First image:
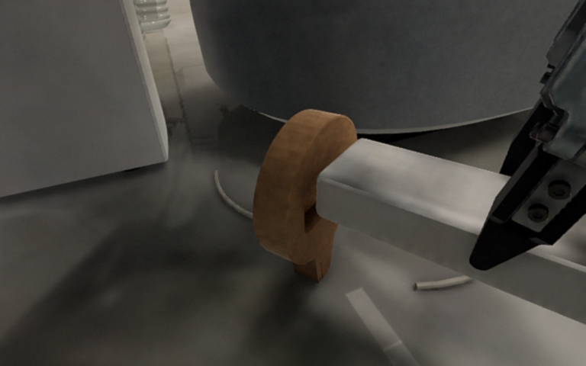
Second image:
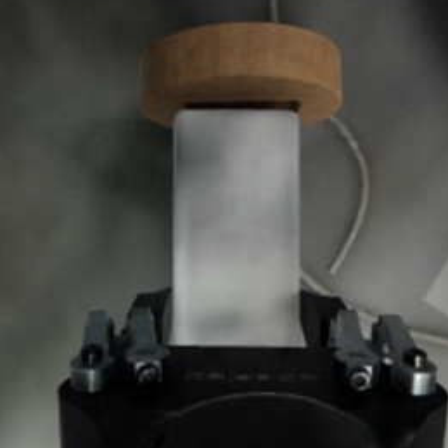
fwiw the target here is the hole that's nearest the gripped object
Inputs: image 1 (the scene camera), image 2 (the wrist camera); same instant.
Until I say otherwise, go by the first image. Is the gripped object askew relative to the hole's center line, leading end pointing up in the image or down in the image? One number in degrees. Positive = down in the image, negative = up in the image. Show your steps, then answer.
Leading end at (337, 173)
50 mm back along its center line: (421, 200)
If it were straight, that would be at (422, 198)
The difference has a component of 2.9 px down in the image
At about 1.89 px/mm, that's 2.9 / 1.89 = 1.5 mm
Its back end leans asin(1.5 / 50) = 2° that way, so its leading end points up in the image
=> -2

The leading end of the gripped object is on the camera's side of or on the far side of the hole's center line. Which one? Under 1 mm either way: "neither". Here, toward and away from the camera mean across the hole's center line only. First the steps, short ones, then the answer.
The first image: leading end at (337, 173), hole at (327, 192)
The second image: leading end at (236, 116), hole at (240, 111)
Let g be the gap along the axis, d the offset away from the first image's camera, and s the offset downward in the first image
s ≈ -12.9 mm
In the first image it looks 2.1 mm out along the axis: 0.93 g + 0.36 d + 0.01 s = 2.1
In the second image it looks -2.0 mm across the axis (right is positive): 0.78 d - 0.63 s = -2.0
Solving: g = 7.4 mm, d = -13.0 mm
=> Camera's side

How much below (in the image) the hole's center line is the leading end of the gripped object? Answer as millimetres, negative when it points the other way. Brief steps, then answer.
Leading end at (337, 173), hole at (327, 192)
Gap along the axis ≈ 7.5 mm
Pushed straight in, it lands at (326, 170)
Its miss has a component of 20.4 px up in the image
Scale that way ≈ 1.58 px/mm
Offset = 20.4 / 1.58 = 12.9 mm
=> -12.9

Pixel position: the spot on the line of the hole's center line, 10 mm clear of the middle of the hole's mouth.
(341, 196)

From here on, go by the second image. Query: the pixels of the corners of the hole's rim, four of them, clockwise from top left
(178, 102), (303, 99), (294, 118), (184, 121)

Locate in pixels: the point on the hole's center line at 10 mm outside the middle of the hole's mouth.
(240, 131)

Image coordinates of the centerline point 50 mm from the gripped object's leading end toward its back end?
(235, 223)

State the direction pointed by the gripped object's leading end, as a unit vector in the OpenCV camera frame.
[0.01, -1.00, 0.03]

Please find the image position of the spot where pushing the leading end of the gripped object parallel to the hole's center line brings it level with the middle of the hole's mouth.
(235, 100)

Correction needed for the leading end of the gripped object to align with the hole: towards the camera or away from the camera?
Away

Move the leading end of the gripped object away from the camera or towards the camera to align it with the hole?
Away
